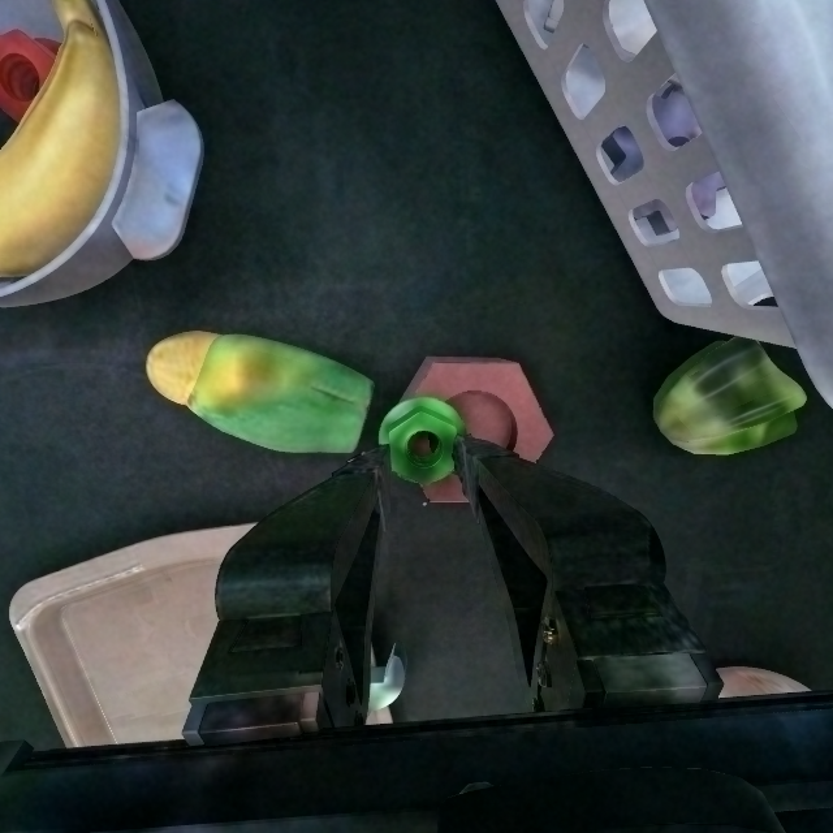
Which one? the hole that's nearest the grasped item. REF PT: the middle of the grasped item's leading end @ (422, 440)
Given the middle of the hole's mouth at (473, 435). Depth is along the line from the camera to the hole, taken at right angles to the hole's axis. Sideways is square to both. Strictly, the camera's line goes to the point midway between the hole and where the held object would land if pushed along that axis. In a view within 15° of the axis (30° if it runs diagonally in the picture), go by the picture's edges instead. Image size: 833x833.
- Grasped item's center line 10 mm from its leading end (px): (423, 446)
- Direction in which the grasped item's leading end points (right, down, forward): [-0.01, -0.17, 0.98]
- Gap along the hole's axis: 1.1 mm
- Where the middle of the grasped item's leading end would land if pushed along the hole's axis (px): (422, 439)
